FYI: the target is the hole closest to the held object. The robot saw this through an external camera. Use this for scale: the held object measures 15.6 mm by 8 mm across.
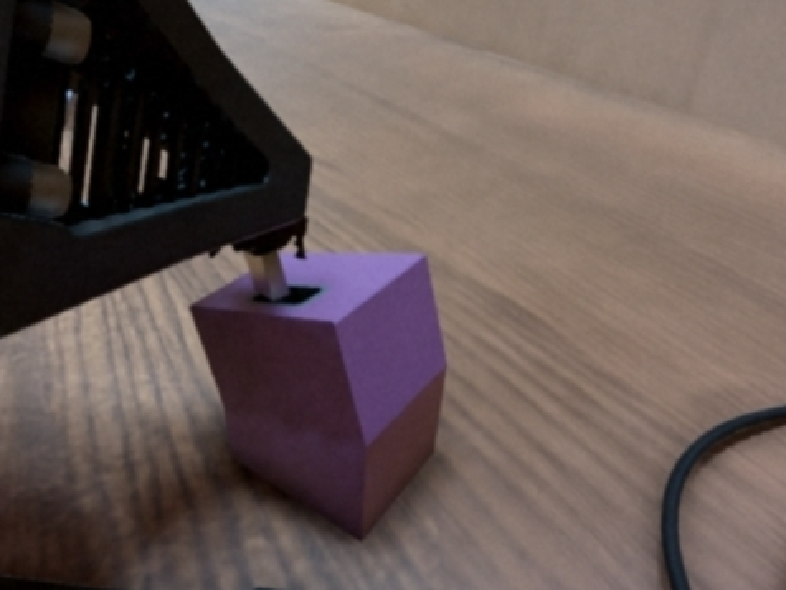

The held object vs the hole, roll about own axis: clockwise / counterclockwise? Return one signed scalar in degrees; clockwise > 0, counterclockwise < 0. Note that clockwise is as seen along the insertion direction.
22.5

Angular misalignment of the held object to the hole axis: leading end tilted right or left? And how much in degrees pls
Left, 0.1°

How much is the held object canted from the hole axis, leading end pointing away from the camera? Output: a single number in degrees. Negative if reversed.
-0.2

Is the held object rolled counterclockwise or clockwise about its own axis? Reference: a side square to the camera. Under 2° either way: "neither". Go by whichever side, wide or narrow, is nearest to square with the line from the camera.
Counterclockwise

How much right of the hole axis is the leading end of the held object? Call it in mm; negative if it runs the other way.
-3.2
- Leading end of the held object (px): (272, 291)
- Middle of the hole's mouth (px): (286, 294)
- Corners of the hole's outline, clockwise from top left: (248, 300), (274, 284), (325, 287), (299, 305)
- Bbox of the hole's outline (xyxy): [248, 284, 325, 305]
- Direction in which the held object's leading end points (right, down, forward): [0.25, 0.91, 0.34]
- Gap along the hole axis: 1.4 mm
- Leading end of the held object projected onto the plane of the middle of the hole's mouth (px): (273, 297)
